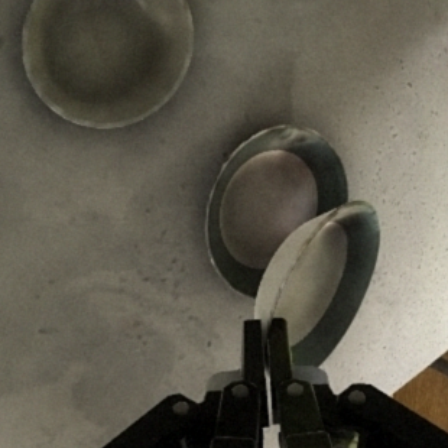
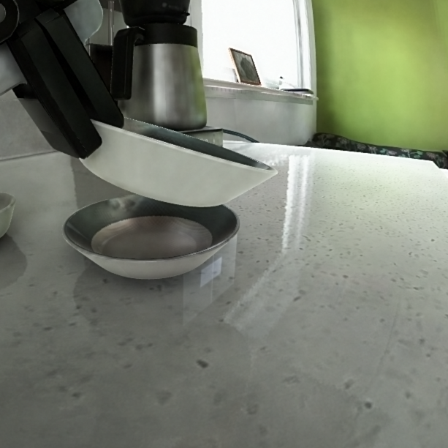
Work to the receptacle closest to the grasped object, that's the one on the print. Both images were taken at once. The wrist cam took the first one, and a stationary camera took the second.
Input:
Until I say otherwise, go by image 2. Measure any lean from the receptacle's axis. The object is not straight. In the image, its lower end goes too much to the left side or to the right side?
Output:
left

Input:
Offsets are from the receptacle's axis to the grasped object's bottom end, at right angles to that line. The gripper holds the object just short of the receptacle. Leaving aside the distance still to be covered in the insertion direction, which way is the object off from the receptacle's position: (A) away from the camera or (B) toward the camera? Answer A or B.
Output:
B

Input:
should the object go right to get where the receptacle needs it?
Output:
no

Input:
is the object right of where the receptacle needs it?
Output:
yes
